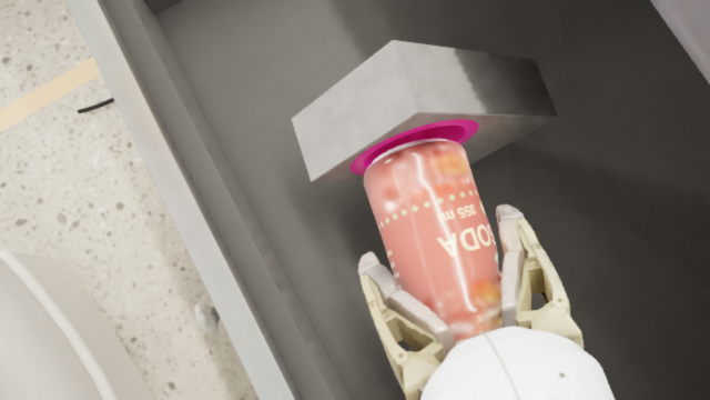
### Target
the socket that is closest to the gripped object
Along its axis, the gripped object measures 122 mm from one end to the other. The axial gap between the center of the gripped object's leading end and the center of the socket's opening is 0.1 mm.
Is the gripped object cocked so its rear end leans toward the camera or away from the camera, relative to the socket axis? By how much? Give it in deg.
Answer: 0°
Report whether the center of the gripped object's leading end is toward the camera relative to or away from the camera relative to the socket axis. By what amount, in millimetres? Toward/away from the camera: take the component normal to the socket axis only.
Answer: Unclear from this view: probably between 4.0 mm toward and 7.0 mm away. A closer look or another angle would help.
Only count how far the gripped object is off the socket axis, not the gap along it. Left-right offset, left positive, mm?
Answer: 4.0 mm
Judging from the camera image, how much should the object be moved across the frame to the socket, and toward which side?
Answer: 4.0 mm toward the right
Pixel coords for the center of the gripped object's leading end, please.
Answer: (409, 152)
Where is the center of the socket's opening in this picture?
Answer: (414, 148)
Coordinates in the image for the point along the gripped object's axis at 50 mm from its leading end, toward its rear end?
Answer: (435, 227)
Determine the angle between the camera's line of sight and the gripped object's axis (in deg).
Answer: 75°
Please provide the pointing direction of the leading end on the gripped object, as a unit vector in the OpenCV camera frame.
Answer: [-0.30, -0.93, 0.22]
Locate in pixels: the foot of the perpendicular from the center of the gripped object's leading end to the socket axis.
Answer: (414, 148)
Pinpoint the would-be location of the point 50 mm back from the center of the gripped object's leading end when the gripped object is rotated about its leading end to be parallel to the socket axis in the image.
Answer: (435, 227)
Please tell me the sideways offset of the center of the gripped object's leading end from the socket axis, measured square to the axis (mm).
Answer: 6.8 mm
